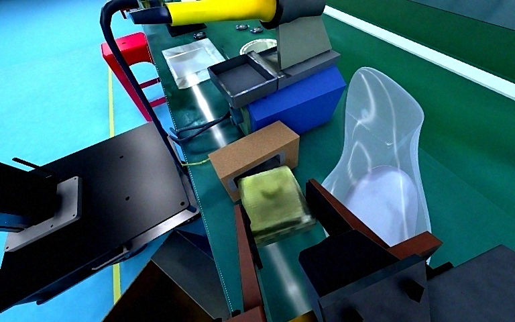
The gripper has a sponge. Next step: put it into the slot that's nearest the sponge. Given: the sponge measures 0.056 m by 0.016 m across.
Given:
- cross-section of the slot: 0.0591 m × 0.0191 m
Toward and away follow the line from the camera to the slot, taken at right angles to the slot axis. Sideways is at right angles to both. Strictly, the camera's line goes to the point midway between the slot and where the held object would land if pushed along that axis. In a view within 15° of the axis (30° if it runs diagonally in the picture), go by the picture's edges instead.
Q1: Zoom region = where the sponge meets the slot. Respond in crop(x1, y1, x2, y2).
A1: crop(210, 100, 350, 240)
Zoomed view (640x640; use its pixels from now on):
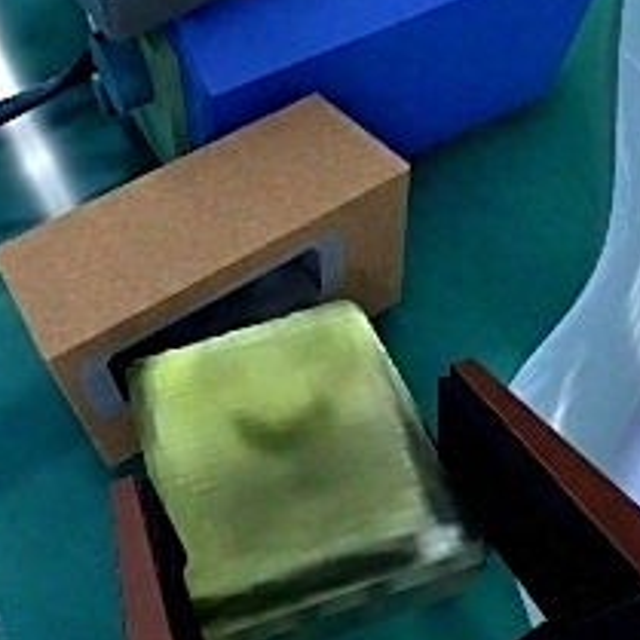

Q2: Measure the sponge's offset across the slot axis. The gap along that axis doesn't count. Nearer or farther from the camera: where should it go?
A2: farther

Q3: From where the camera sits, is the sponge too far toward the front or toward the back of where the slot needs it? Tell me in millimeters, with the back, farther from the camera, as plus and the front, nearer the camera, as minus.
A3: -2.2 mm

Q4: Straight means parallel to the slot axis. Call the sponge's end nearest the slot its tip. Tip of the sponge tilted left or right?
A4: Right

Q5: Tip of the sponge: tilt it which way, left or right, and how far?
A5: 12° to the left

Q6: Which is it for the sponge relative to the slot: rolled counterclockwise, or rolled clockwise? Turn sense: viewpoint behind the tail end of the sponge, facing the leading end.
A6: clockwise

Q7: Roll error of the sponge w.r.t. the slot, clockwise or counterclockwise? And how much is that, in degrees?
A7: clockwise, 3 deg
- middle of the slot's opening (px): (221, 323)
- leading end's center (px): (241, 345)
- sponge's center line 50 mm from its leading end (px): (321, 545)
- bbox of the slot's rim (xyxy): [104, 243, 321, 402]
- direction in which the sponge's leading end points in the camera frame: [-0.28, -0.69, 0.67]
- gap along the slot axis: 10.2 mm
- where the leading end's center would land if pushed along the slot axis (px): (220, 317)
